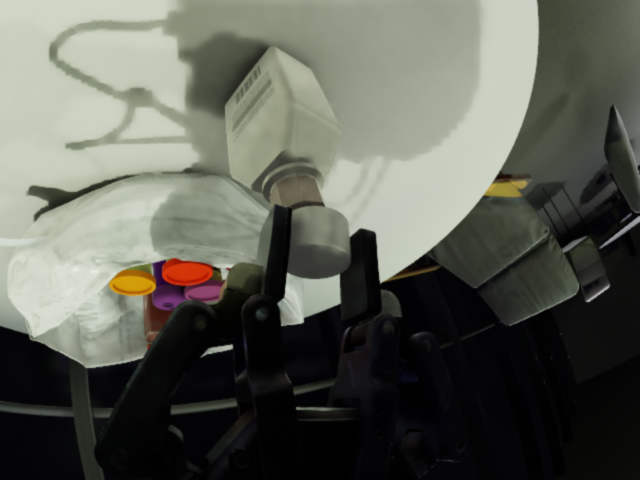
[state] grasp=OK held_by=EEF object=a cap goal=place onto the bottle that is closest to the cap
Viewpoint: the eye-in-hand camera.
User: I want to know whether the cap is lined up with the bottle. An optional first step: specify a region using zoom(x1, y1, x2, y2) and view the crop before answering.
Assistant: zoom(220, 160, 360, 300)
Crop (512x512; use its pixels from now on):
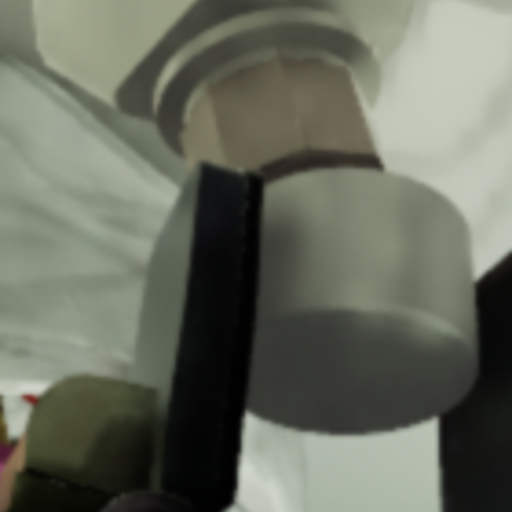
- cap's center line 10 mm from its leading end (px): (346, 319)
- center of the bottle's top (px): (300, 211)
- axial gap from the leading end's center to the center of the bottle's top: 6.3 mm

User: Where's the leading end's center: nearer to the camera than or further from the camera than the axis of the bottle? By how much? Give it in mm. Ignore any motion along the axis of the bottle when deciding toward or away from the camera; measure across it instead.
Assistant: 1.1 mm further

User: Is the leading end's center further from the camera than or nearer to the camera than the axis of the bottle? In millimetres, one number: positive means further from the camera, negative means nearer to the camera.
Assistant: 1.1
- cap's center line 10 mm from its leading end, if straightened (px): (368, 321)

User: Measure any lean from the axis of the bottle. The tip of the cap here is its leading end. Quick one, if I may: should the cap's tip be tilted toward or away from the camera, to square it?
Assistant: Toward

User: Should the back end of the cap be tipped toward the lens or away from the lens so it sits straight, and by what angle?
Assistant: Away from the lens, 8°

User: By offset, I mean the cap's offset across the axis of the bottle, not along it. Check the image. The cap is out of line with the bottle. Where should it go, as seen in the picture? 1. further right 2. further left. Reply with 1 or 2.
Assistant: 2

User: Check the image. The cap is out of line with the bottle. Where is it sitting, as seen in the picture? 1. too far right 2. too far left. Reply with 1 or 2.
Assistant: 1

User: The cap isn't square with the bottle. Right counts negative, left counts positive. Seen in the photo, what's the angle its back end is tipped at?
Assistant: 14°

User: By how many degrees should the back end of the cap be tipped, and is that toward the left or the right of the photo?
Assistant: 14°, toward the right.
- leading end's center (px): (346, 249)
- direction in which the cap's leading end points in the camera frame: [-0.01, -0.83, 0.56]
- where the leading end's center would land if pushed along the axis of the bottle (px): (334, 206)
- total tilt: 16°
